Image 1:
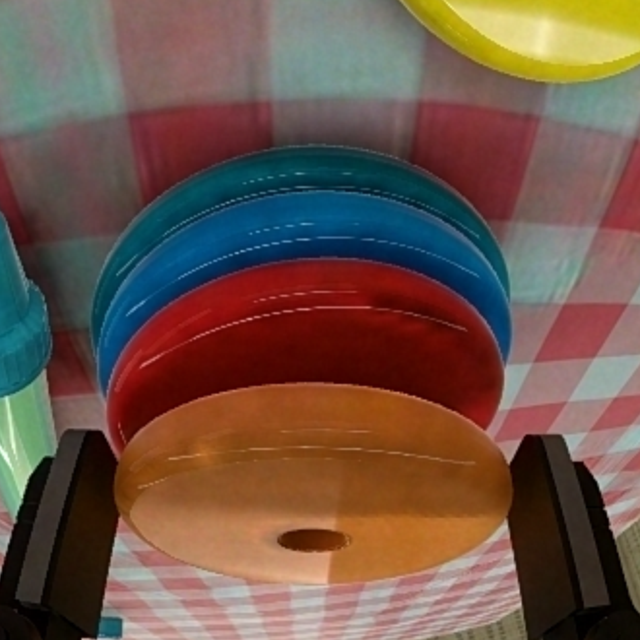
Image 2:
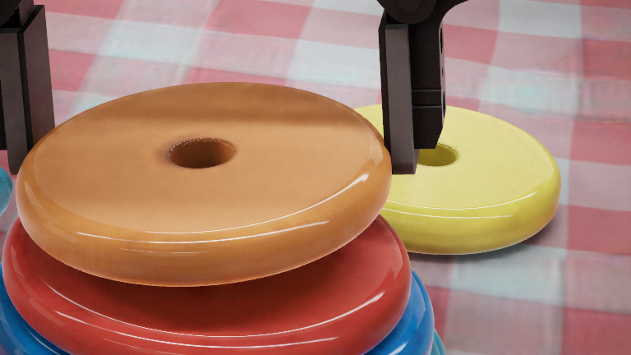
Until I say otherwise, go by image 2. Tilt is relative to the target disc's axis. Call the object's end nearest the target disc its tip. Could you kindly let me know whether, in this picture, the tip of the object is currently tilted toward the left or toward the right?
The tip is tilted toward the right.
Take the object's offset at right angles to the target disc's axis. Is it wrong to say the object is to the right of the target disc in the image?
Yes
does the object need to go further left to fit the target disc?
no
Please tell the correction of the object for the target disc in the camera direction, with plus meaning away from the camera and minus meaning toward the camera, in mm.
+1.0 mm
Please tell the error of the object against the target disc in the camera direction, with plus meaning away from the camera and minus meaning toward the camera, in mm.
-1.0 mm
